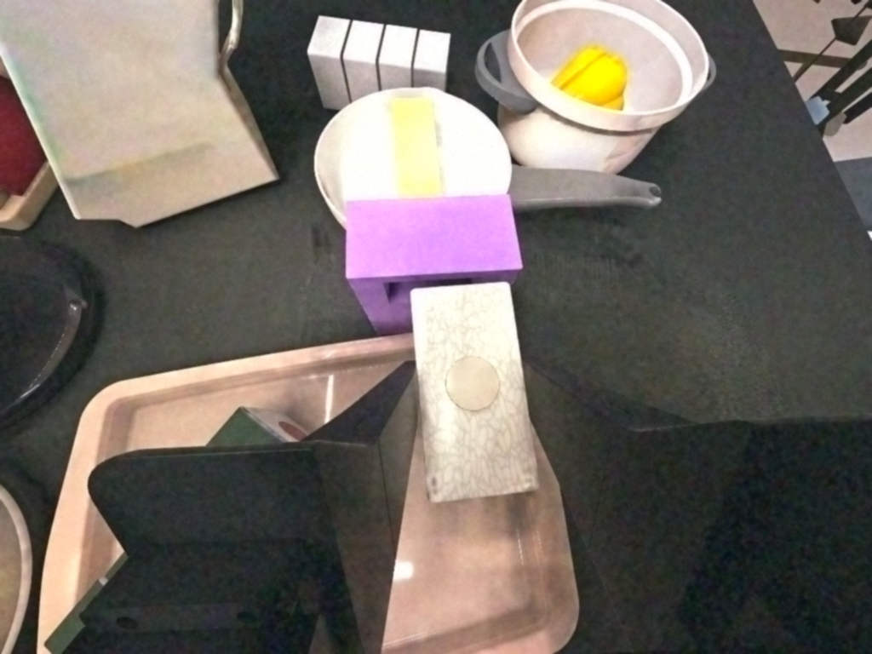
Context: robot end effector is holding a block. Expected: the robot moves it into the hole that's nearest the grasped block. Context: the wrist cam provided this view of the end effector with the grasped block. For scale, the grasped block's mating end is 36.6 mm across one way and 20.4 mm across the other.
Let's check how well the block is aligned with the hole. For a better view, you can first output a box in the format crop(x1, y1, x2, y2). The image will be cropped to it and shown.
crop(290, 250, 630, 590)
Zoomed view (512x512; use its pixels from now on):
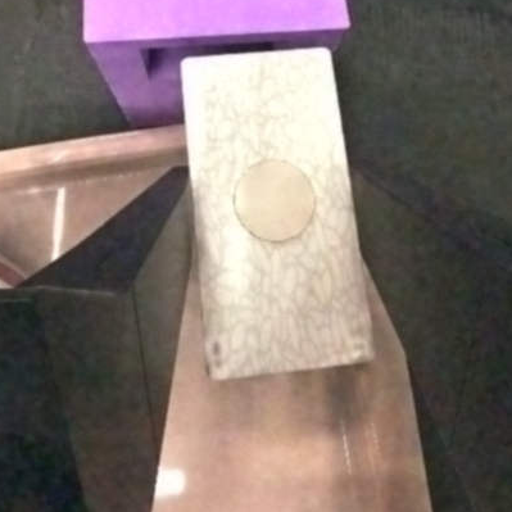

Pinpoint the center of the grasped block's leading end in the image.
(251, 65)

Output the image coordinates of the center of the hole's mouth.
(214, 62)

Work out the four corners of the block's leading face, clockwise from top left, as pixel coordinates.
(180, 56), (330, 46), (309, 72), (182, 81)

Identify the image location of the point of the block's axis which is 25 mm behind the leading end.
(261, 160)

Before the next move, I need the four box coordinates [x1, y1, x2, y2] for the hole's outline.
[139, 40, 289, 80]

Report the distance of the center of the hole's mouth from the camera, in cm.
12.3 cm

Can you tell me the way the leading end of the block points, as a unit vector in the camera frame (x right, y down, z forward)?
[-0.09, -0.97, 0.21]

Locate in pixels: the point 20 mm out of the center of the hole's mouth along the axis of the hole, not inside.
(219, 133)

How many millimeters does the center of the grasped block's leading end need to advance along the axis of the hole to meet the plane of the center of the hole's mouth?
3 mm

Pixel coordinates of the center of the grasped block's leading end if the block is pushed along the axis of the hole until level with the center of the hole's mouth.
(249, 54)

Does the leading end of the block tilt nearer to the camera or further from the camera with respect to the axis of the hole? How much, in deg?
nearer, 5°

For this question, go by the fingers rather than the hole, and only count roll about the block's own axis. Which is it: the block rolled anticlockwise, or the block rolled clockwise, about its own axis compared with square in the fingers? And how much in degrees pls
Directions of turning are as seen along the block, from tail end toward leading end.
clockwise, 4°

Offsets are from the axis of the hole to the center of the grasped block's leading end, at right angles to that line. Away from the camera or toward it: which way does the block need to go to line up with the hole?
away

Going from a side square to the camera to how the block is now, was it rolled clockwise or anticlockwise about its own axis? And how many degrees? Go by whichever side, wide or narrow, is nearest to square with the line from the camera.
clockwise, 9°
